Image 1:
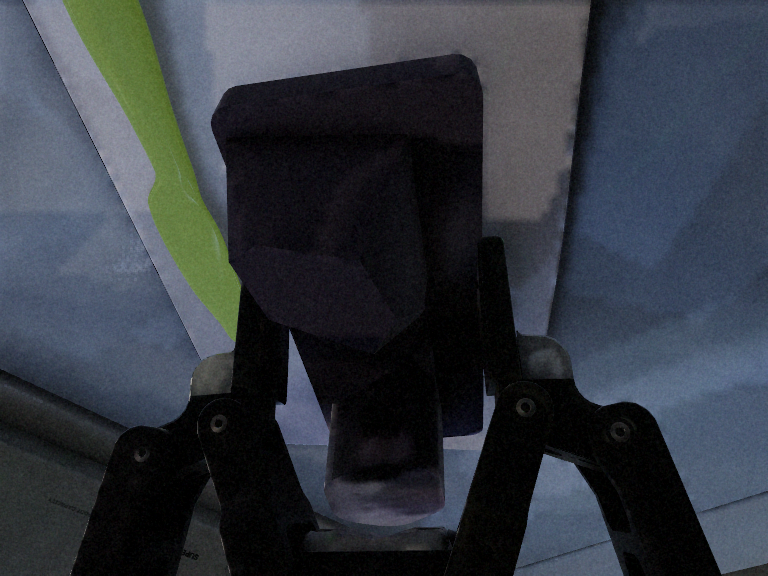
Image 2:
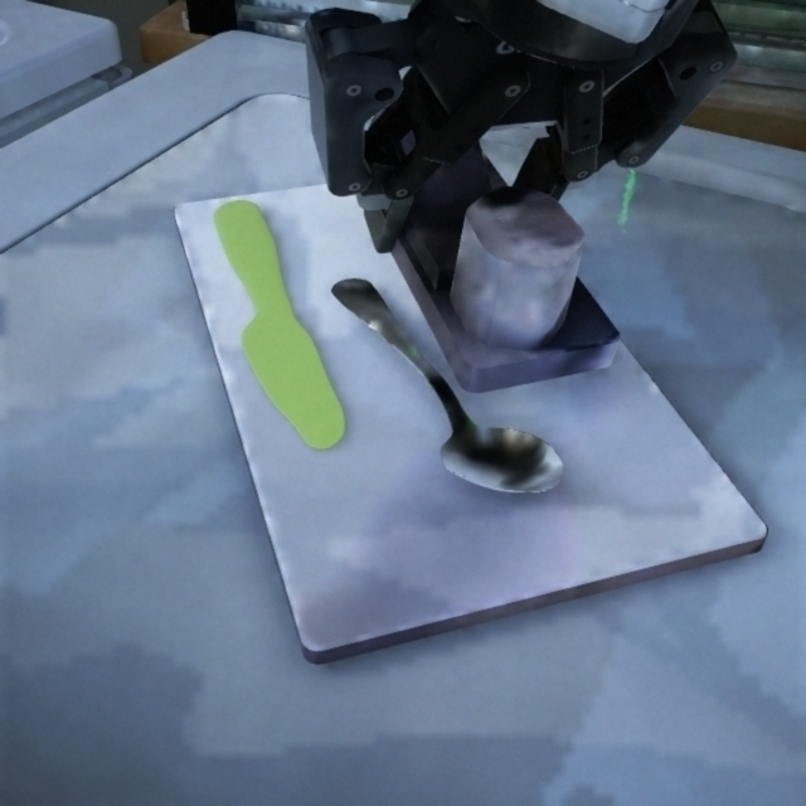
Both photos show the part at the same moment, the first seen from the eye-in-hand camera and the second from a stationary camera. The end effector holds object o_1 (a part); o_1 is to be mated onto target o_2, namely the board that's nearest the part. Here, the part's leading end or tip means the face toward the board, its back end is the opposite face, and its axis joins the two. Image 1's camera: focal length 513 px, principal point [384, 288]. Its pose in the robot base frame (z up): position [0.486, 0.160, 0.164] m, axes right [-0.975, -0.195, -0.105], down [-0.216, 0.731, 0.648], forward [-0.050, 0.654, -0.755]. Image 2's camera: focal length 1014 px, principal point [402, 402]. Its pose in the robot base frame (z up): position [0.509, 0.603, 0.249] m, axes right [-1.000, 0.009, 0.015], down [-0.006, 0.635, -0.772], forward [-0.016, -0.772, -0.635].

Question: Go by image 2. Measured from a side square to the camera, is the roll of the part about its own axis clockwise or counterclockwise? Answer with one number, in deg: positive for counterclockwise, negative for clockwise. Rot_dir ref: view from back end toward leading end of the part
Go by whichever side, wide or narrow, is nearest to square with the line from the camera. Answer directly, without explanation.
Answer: 28
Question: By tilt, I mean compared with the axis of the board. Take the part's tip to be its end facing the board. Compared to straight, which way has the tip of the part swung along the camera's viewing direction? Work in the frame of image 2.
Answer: Away from the camera
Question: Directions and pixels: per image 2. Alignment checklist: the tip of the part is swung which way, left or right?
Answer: left
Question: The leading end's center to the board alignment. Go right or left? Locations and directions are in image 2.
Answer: left
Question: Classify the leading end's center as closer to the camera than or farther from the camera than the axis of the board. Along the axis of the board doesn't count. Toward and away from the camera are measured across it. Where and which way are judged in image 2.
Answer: farther
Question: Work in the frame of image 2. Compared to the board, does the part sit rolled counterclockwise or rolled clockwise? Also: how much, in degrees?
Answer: 1 deg counterclockwise
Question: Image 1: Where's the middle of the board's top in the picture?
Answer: [339, 237]
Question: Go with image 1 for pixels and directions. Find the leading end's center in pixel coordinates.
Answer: [383, 298]
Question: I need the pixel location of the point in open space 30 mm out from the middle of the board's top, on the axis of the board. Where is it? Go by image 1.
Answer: [323, 290]
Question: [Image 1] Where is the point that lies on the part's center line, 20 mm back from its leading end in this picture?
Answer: [382, 349]
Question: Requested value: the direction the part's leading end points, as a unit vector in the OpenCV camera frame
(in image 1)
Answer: [0.02, -0.72, 0.70]
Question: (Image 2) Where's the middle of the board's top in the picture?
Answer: [416, 335]
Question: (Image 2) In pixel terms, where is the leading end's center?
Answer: [467, 258]
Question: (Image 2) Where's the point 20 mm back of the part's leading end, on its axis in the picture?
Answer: [476, 214]
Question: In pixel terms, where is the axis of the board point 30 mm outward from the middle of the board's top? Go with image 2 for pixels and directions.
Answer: [418, 271]
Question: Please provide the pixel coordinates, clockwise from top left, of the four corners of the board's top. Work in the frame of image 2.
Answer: [171, 203], [477, 162], [783, 532], [305, 651]
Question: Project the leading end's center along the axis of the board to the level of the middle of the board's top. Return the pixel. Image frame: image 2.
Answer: [463, 328]
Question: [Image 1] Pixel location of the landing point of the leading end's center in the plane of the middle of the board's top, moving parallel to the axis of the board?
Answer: [393, 238]
